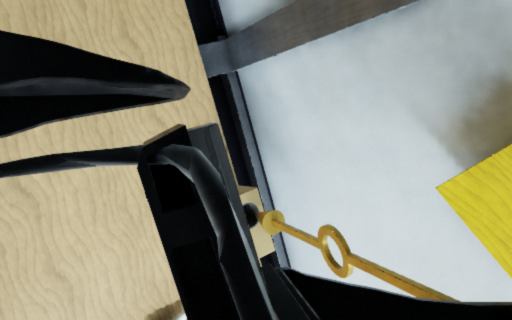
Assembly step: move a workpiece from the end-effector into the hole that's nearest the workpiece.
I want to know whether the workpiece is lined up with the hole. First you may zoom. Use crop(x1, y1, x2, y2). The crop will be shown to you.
crop(200, 170, 300, 270)
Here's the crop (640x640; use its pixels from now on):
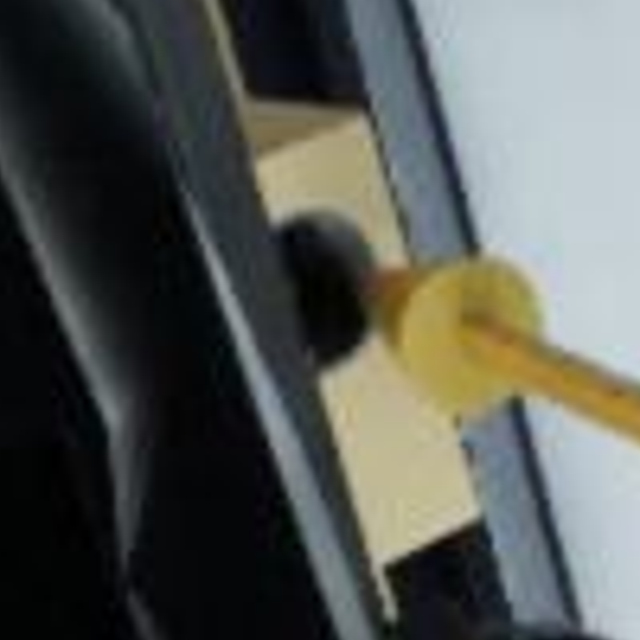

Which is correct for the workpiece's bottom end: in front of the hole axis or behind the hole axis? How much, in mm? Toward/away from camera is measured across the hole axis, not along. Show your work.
Leading end at (357, 281), hole at (310, 294)
Gap along the axis ≈ 2.4 mm
Pushed straight in, it lands at (347, 279)
Its miss has a component of 33.3 px away from the viewer
Scale that way ≈ 7.45 px/mm
Offset = 33.3 / 7.45 = 4.5 mm
Final answer: 4.5 mm behind

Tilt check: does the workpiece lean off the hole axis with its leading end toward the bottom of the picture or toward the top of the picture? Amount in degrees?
5 degrees up

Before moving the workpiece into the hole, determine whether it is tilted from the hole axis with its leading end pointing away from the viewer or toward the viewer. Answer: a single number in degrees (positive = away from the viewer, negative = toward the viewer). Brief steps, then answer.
Leading end at (357, 281)
50 mm back along its center line: (535, 364)
If it were straight, that would be at (601, 331)
The difference has a component of 54.8 px toward the viewer
At about 8.24 px/mm, that's 54.8 / 8.24 = 6.7 mm
Its rear end leans asin(6.7 / 50) = 8° that way, so its leading end points away from the viewer
Final answer: 8

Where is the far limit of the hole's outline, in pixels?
(374, 308)

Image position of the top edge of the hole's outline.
(326, 219)

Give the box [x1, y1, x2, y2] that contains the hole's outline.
[243, 218, 376, 370]

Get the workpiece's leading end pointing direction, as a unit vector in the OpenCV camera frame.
[-0.35, -0.05, 0.93]

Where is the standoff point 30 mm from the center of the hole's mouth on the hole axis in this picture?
(444, 324)
